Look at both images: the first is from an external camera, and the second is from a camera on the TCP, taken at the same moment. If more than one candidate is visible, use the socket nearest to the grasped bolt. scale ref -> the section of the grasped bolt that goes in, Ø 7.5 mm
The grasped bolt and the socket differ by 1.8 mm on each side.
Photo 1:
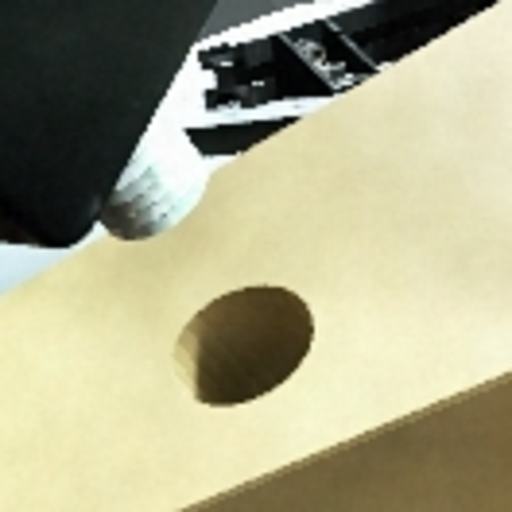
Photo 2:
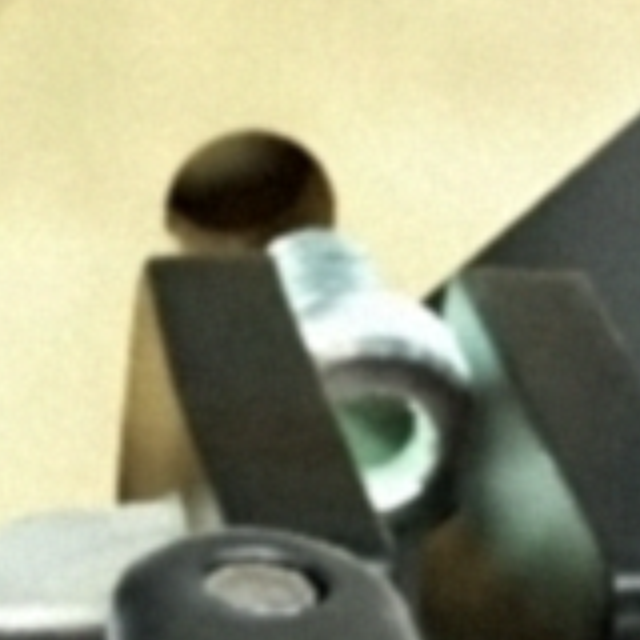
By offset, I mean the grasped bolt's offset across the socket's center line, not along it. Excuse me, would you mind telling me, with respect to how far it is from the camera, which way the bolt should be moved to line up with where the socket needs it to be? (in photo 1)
Farther from the camera

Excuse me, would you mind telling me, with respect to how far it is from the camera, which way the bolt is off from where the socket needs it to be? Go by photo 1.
Too near the camera

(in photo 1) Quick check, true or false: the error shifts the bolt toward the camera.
True

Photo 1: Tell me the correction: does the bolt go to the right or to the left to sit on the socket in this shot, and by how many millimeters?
To the left, 2 millimeters
